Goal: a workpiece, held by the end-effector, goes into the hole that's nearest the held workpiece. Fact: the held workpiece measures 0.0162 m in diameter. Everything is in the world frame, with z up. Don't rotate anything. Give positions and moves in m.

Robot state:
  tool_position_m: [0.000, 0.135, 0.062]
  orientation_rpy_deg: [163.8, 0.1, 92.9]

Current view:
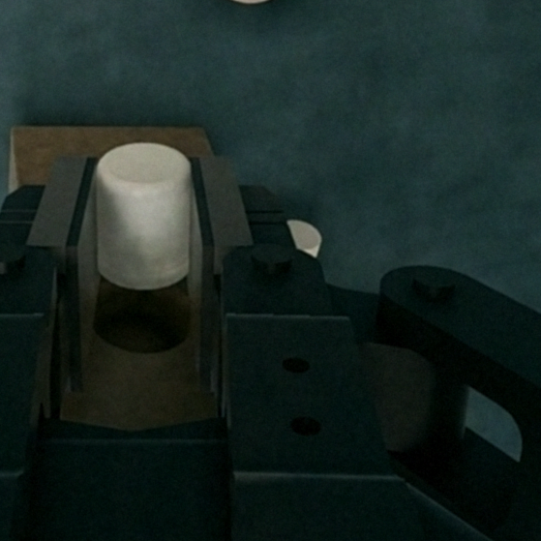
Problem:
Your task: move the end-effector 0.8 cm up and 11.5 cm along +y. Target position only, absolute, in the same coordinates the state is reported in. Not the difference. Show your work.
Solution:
Now at [0.000, 0.135, 0.062]
Move by [0.000, 0.115, 0.008]
x: 0.000 + 0.000 = 0.000
y: 0.135 + 0.115 = 0.250
z: 0.062 + 0.008 = 0.070
Answer: [0.000, 0.250, 0.070]
